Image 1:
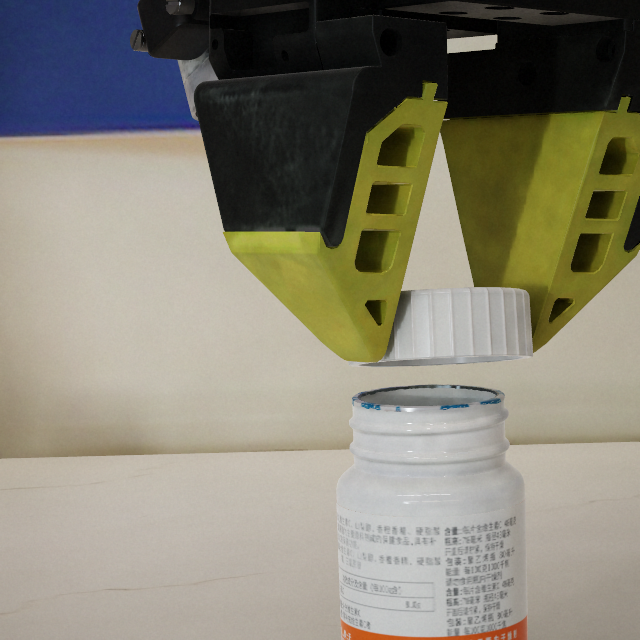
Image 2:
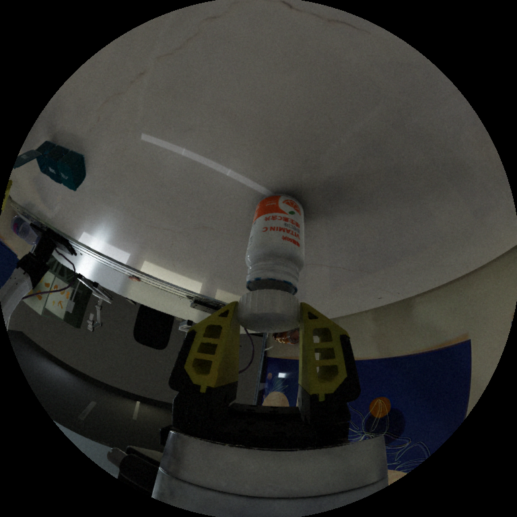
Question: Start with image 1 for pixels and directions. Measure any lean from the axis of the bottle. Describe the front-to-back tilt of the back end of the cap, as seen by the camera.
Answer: Leaning away from the camera

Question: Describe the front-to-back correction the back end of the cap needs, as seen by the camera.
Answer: Leaning toward the camera

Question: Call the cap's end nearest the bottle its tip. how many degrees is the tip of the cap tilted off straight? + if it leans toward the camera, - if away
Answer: +10°

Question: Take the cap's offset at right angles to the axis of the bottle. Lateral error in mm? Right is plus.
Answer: 3 mm

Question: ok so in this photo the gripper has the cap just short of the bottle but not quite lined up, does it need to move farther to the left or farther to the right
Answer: farther to the left

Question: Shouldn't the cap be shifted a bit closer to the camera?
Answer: No

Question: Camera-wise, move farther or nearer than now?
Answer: Farther
